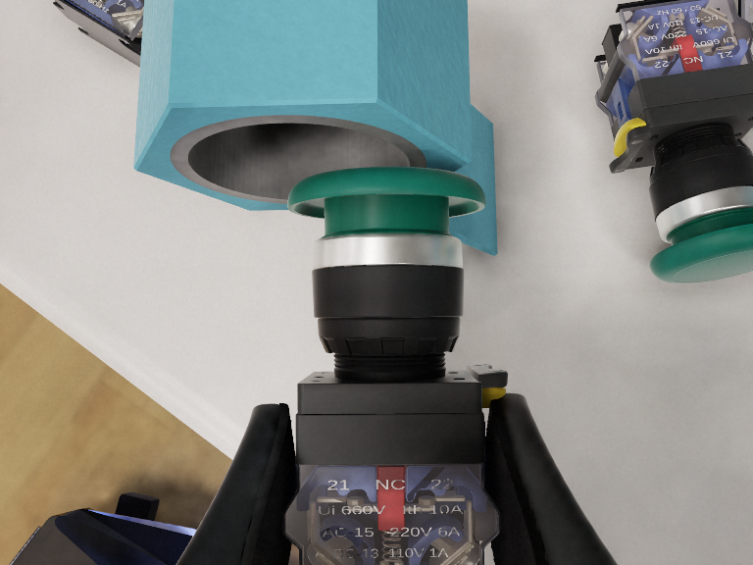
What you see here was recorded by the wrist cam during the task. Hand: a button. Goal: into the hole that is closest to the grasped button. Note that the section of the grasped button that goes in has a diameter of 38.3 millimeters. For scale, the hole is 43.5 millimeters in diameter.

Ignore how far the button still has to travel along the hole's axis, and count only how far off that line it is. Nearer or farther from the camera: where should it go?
farther
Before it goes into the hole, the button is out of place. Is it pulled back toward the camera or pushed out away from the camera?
Pulled back
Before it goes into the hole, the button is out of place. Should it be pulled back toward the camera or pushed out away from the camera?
Pushed out
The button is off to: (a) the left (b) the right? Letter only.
b
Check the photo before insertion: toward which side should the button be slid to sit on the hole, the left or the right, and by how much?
The left, 16.8 mm
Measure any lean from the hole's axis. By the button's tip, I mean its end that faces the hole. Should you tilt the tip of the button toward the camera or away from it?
away
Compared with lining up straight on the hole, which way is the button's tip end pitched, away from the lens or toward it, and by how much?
Toward the lens, 9°
